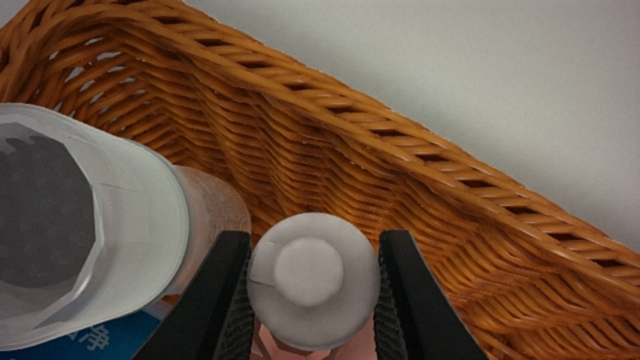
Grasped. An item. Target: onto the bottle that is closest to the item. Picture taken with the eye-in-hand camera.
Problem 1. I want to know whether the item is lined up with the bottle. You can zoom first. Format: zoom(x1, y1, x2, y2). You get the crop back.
zoom(150, 100, 410, 360)
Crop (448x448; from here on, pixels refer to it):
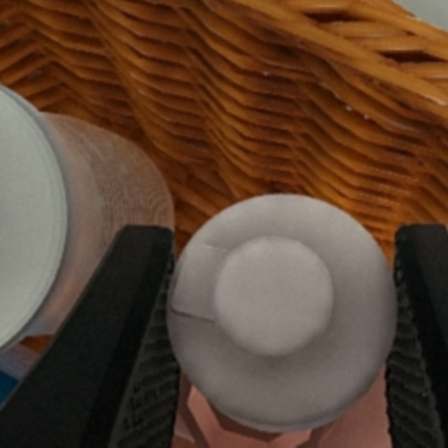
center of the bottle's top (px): (255, 396)
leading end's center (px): (284, 325)
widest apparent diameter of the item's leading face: 210 px
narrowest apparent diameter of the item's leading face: 207 px
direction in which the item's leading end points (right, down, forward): [0.02, 0.34, 0.94]
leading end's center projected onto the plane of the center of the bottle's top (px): (286, 320)
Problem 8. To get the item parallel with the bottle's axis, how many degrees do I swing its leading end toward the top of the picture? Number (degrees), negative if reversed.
15
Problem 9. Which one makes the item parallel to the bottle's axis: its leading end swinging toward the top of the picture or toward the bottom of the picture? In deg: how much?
up, 15 degrees
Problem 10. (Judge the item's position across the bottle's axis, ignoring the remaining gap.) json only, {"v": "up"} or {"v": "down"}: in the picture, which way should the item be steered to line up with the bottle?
{"v": "down"}
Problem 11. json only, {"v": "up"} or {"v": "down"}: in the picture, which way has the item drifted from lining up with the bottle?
{"v": "up"}
